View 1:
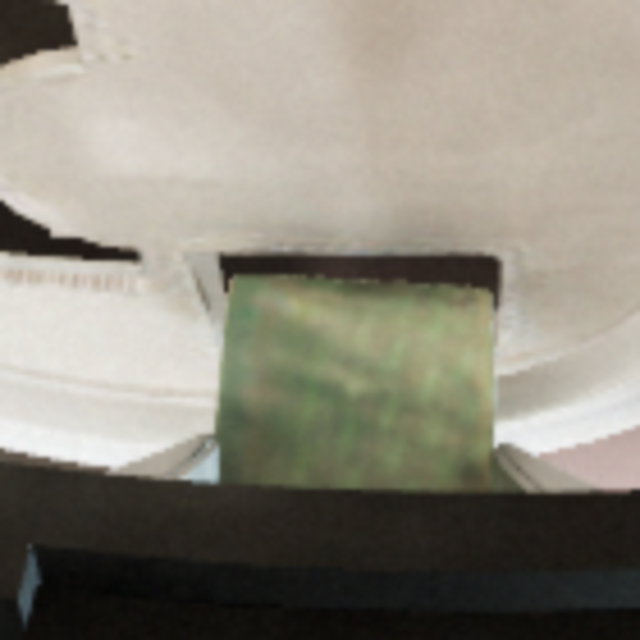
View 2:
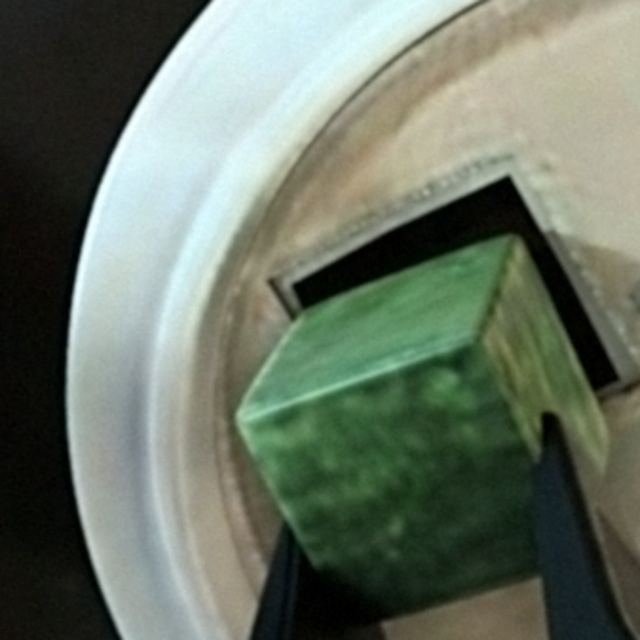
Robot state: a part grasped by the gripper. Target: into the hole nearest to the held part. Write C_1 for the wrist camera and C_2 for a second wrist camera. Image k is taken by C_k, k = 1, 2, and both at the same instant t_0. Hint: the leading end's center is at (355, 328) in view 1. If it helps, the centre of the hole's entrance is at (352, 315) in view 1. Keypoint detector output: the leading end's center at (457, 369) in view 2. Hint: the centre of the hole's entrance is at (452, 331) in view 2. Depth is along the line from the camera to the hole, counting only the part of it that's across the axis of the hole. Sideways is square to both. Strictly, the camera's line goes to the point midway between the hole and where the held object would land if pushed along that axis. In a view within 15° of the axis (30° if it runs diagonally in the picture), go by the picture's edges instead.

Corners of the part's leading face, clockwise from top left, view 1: (228, 267), (494, 282), (466, 378), (234, 365)
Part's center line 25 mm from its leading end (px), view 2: (418, 471)
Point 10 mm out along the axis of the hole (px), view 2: (437, 366)
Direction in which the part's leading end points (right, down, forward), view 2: [0.13, -0.41, 0.90]
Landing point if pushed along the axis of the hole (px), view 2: (462, 358)
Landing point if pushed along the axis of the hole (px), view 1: (356, 303)
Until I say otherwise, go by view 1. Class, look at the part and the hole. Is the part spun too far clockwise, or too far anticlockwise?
clockwise
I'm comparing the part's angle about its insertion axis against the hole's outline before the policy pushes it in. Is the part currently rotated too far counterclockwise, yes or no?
No.
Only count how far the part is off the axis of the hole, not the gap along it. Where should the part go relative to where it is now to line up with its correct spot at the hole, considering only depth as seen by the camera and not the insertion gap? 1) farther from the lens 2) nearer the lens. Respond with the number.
1
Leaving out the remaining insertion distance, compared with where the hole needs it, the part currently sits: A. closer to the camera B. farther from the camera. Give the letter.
A
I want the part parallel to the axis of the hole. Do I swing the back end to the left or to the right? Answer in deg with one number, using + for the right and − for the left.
0
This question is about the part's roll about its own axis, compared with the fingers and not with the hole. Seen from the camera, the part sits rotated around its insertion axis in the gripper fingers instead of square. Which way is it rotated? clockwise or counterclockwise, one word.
clockwise
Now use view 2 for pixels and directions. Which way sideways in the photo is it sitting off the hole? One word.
right
